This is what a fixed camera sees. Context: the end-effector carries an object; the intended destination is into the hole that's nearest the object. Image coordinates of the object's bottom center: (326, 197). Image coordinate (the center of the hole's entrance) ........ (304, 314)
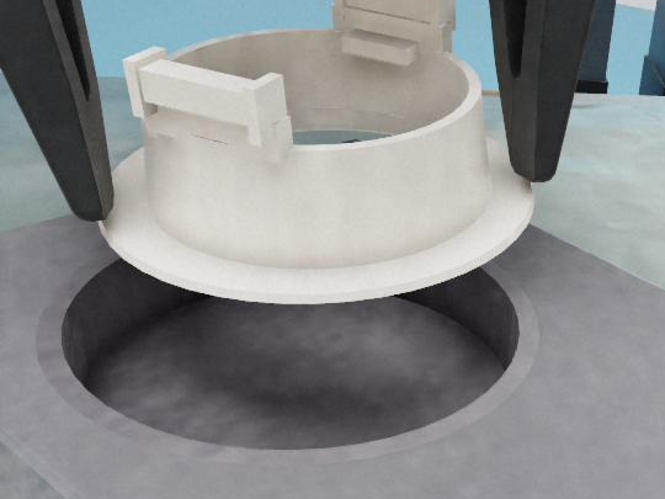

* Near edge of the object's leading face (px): (331, 309)
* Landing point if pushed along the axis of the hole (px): (327, 282)
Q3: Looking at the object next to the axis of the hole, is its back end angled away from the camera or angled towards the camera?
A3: Towards
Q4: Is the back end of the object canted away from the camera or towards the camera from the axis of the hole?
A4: Towards
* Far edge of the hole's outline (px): (304, 218)
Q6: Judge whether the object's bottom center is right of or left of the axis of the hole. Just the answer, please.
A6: Right
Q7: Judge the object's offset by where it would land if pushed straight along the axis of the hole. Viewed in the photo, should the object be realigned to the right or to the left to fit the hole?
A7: Left
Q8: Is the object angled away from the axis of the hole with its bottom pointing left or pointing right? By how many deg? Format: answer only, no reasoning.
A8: Right, 4 degrees
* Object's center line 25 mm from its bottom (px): (311, 31)
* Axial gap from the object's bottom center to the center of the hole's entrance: 15 mm
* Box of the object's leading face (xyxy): [99, 115, 534, 310]
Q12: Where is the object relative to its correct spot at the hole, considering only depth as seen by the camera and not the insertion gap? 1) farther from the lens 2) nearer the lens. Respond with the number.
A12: 1
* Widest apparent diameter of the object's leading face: 435 px
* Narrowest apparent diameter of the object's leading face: 194 px
